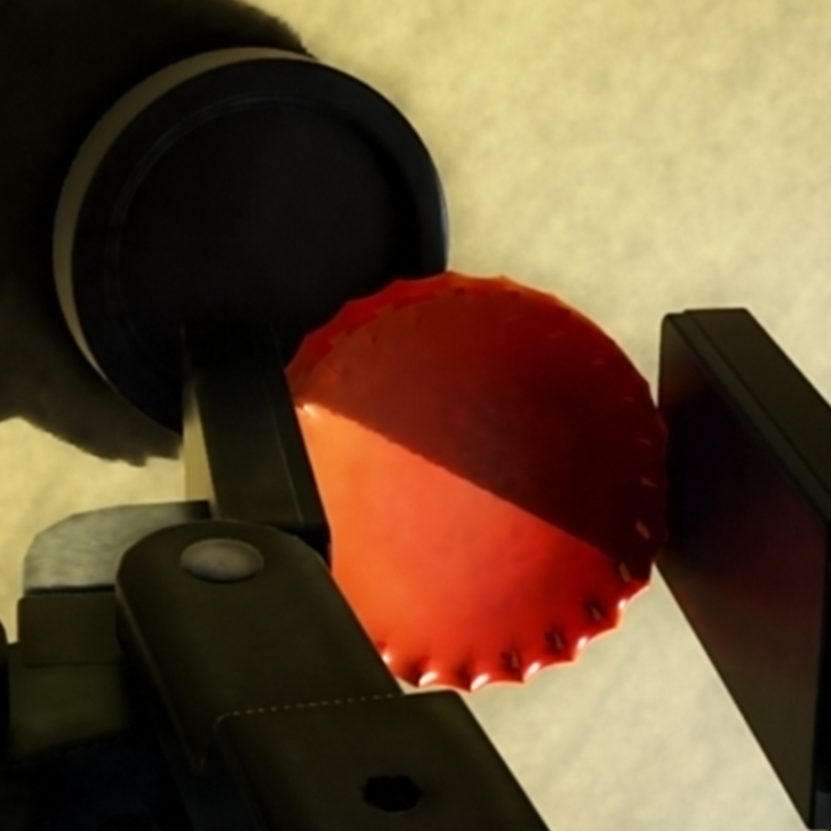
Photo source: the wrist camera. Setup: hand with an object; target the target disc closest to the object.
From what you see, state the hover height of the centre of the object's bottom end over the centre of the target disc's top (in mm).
8.5 mm
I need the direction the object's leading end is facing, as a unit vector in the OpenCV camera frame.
[-0.02, -0.13, 0.99]
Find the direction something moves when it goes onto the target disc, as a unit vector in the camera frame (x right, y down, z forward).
[-0.25, -0.15, 0.96]
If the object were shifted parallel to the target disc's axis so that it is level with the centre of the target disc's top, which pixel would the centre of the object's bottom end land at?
(408, 434)
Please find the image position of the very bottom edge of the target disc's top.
(263, 451)
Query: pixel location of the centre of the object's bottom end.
(451, 468)
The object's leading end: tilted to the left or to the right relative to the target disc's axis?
Right
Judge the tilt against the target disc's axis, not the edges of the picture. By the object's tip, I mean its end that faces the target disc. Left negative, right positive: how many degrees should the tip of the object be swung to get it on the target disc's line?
-13.3°
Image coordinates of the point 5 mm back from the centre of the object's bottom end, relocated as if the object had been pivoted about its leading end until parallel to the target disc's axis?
(479, 489)
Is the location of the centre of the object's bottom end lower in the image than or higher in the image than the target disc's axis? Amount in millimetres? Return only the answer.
Lower, 15.8 mm
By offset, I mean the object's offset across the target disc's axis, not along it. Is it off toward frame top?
No
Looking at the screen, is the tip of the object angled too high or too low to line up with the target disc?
Too low
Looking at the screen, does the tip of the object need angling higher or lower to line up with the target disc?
Higher
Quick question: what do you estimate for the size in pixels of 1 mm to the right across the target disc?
11.9
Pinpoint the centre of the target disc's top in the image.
(266, 256)
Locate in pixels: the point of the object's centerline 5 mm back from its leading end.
(464, 488)
